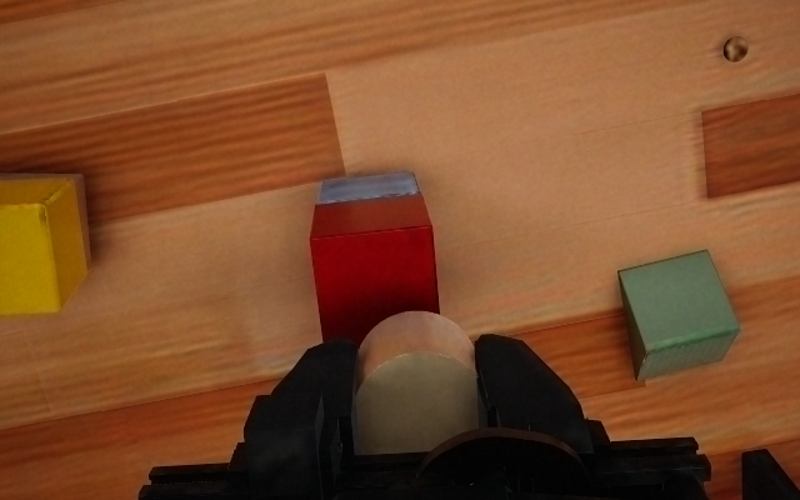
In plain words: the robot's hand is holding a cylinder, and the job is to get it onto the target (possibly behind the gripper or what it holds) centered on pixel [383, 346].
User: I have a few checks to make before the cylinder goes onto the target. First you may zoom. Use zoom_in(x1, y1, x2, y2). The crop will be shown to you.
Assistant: zoom_in(180, 60, 620, 500)
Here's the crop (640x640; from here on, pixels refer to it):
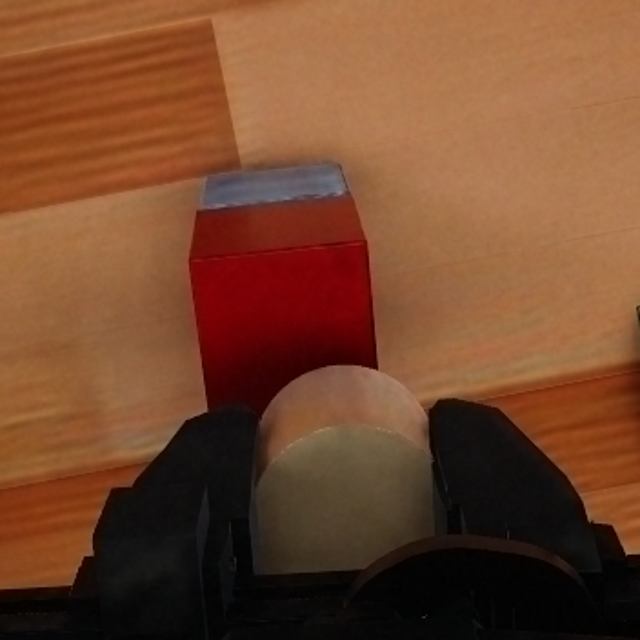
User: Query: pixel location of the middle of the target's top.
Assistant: [296, 416]
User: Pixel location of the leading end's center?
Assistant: [343, 448]
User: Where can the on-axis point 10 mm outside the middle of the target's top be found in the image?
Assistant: [298, 442]
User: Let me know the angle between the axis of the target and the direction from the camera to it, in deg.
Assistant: 24.0°
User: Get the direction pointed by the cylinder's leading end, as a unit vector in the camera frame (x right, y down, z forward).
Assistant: [-0.06, -0.21, 0.98]
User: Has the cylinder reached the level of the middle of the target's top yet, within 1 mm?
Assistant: No
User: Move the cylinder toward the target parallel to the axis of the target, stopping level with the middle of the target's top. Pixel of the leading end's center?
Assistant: [339, 428]
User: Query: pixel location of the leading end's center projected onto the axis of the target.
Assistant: [297, 436]
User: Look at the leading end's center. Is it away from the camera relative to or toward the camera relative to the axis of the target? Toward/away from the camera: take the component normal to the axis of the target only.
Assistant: Away
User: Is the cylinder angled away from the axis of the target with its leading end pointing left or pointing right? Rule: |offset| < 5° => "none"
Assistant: none
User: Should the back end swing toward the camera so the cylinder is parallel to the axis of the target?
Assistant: No
